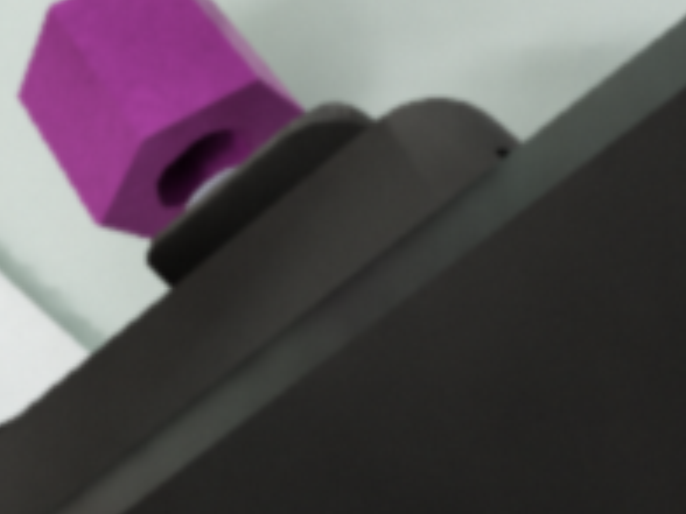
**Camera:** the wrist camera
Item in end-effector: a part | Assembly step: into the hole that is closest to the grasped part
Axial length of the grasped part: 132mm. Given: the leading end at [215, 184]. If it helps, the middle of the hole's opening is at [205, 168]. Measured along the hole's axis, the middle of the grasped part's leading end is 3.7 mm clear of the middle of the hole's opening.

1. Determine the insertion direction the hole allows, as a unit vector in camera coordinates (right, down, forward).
[-0.52, -0.71, 0.47]
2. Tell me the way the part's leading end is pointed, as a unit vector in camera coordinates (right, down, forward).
[-0.55, -0.76, 0.36]
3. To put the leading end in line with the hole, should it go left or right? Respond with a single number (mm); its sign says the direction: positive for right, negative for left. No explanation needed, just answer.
0
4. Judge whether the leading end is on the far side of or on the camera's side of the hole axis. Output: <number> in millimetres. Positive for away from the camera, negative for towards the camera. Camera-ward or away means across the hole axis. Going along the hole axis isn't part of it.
0
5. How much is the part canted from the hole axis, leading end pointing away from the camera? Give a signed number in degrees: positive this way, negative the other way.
-6.7
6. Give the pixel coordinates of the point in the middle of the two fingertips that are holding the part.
[298, 295]
